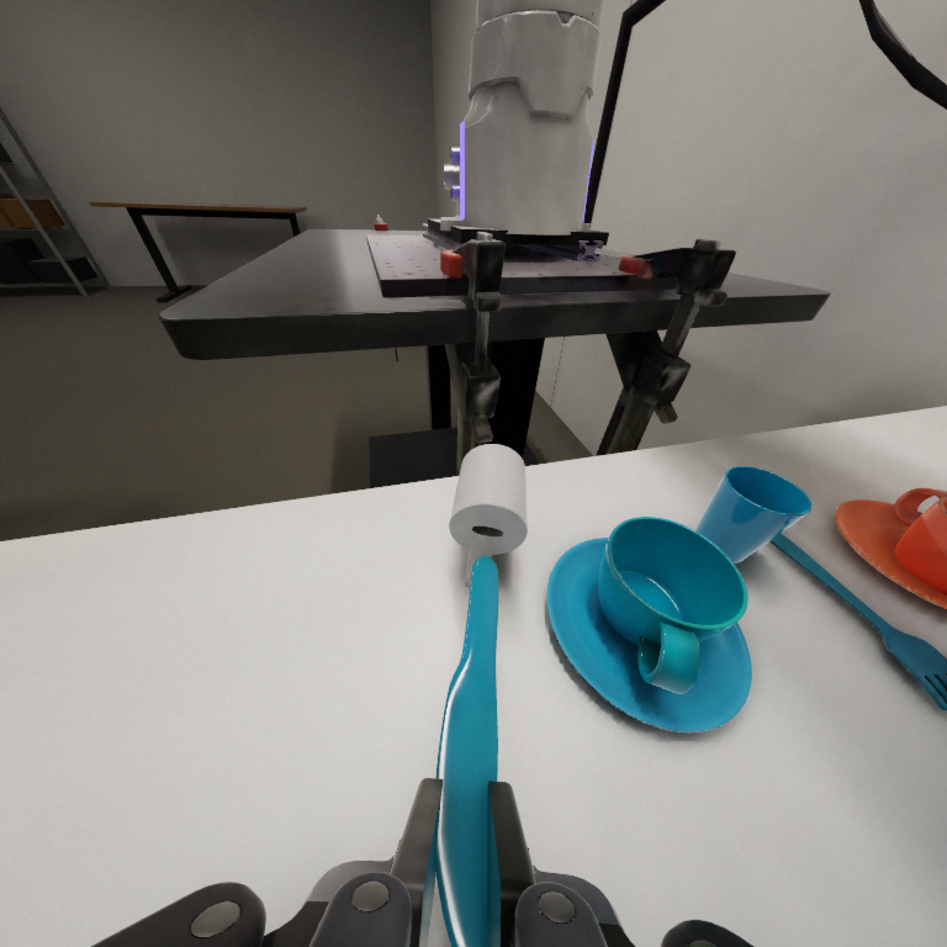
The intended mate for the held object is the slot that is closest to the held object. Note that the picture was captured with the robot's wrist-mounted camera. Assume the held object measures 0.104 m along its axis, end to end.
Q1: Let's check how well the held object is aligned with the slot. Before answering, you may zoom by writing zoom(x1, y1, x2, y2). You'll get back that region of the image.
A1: zoom(390, 520, 550, 680)
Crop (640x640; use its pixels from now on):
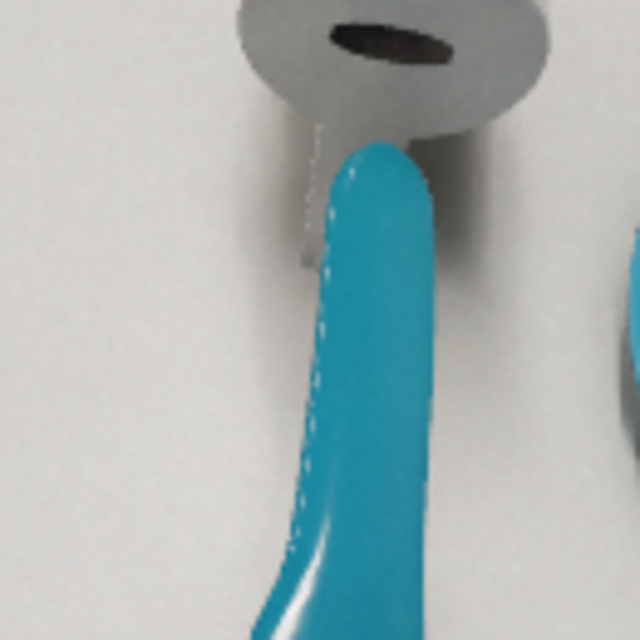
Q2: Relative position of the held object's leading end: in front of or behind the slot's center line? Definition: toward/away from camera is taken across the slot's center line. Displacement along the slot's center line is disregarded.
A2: Behind
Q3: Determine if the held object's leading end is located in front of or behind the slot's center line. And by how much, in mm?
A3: Behind, 5.4 mm
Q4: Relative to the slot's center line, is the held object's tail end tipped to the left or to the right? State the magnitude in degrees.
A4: Right, 1°
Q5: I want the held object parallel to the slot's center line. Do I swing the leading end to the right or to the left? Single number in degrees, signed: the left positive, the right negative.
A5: -1
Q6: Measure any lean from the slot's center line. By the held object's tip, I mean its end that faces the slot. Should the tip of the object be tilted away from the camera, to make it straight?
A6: No
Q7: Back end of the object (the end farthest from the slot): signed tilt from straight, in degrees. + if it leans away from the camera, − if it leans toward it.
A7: -5°
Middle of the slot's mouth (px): (391, 44)
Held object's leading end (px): (383, 147)
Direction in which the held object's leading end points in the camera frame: [0.08, -0.58, 0.81]
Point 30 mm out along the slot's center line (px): (370, 280)
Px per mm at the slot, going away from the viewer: 5.5
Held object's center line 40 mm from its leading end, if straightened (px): (351, 522)
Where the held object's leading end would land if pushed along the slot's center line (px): (390, 73)
